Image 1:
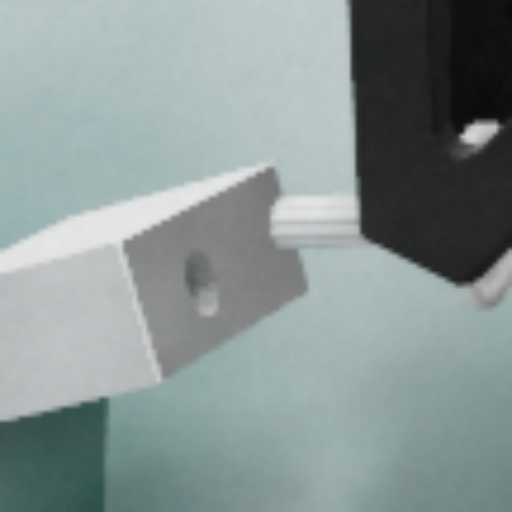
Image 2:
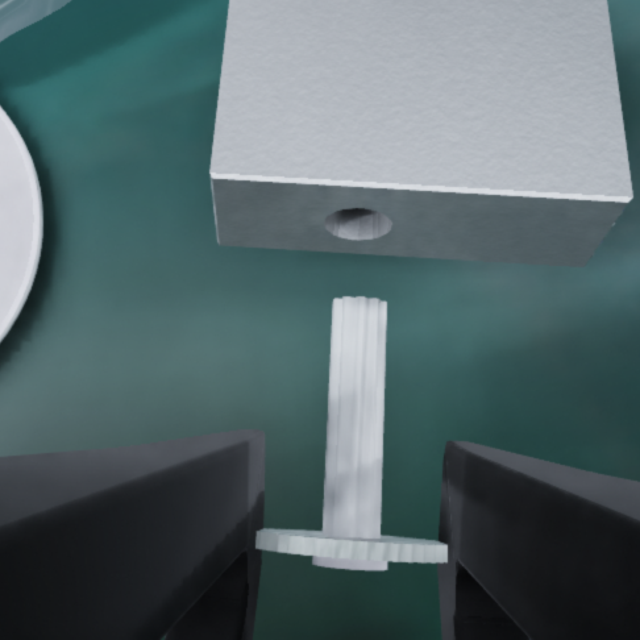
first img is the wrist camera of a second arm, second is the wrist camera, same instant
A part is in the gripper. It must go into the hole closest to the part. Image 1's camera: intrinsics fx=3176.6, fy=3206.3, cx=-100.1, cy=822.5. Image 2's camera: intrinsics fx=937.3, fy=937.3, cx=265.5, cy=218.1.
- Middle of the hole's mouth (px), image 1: (202,283)
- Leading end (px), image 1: (280,223)
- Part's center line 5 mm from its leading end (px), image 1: (319,222)
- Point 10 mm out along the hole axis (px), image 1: (275,264)
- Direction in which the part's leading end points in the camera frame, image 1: [-0.87, -0.06, 0.49]
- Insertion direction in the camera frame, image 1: [-0.82, 0.13, 0.55]
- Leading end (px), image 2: (359,302)
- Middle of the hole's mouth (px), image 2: (357,224)
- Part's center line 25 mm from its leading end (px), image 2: (350,542)
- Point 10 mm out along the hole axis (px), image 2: (355,301)
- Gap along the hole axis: 12.0 mm
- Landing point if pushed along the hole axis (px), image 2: (362,206)
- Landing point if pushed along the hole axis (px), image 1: (192,246)
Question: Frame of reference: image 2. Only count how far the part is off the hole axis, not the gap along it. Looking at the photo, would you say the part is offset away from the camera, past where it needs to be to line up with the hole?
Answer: No
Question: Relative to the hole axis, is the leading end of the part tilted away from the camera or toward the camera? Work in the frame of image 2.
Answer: Toward
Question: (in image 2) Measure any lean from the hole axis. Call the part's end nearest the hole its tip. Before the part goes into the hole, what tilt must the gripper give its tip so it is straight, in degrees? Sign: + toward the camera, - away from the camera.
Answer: -12°
